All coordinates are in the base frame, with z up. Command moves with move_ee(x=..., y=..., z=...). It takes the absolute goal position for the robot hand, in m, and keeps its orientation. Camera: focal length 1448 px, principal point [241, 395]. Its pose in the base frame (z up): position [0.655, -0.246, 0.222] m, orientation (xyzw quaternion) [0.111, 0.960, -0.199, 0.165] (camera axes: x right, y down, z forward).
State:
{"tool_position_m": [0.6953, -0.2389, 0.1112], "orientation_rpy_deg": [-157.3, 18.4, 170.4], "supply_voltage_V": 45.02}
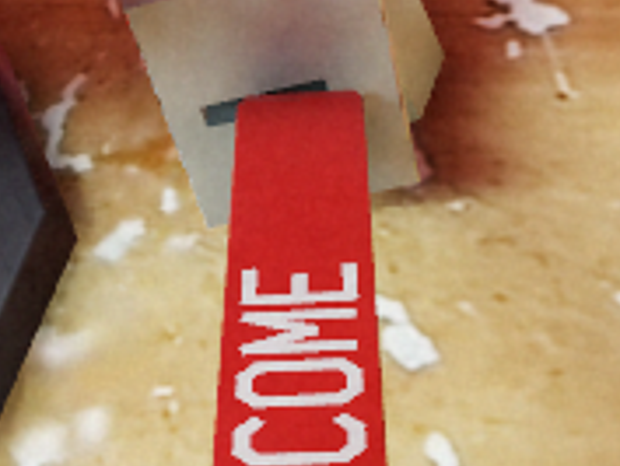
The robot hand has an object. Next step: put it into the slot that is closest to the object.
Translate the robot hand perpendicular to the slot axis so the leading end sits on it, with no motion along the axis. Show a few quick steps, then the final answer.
Now at [0.6953, -0.2389, 0.1112]
Move by [0.0053, -0.0001, 0.0005]
x: 0.6953 + 0.0053 = 0.7006
y: -0.2389 - 0.0001 = -0.2390
z: 0.1112 + 0.0005 = 0.1117
=> move_ee(x=0.7006, y=-0.2390, z=0.1117)
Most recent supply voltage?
45.02 V
